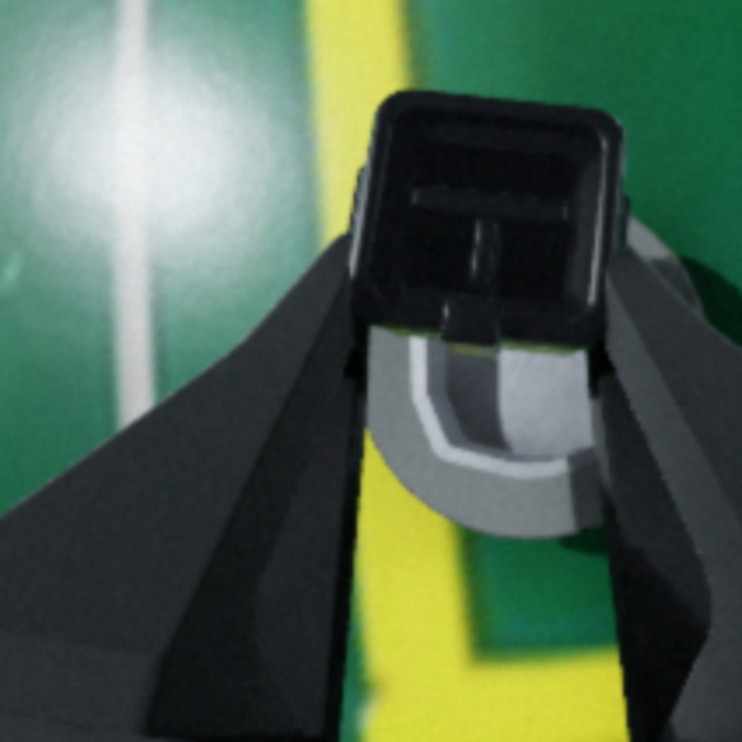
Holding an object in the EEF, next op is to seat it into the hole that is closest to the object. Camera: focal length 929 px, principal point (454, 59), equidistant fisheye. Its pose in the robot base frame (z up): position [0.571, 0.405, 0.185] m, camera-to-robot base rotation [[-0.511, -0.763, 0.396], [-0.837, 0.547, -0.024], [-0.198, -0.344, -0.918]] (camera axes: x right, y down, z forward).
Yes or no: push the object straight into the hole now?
No. Swing the object's tail end 8 degrees left and 3 degrees toward the bottom of the picture, pivoting on its leading end. Move the object 14.1 mm toward the bottom of the picture. Then guide it straight in.
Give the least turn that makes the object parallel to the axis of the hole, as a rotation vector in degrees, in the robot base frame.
[-8, 1, 0]
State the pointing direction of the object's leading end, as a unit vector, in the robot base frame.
[0.02, 0.14, -0.99]
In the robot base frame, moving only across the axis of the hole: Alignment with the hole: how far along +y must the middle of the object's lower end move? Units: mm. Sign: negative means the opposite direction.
6.8
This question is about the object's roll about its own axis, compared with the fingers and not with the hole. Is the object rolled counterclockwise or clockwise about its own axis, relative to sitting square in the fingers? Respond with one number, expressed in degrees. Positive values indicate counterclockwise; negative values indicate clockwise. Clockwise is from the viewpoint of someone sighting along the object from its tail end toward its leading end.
-9
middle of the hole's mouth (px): (528, 362)
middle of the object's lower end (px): (493, 253)
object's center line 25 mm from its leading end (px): (487, 208)
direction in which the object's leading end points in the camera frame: [0.06, 0.40, 0.91]
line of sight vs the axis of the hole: 7 degrees
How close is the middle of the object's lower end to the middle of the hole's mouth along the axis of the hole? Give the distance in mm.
Hard to tell from nearly end-on: roughly 30 to 47 mm. A look from the side would settle it.
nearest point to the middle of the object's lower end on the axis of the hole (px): (498, 355)
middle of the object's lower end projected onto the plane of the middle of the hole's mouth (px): (523, 281)
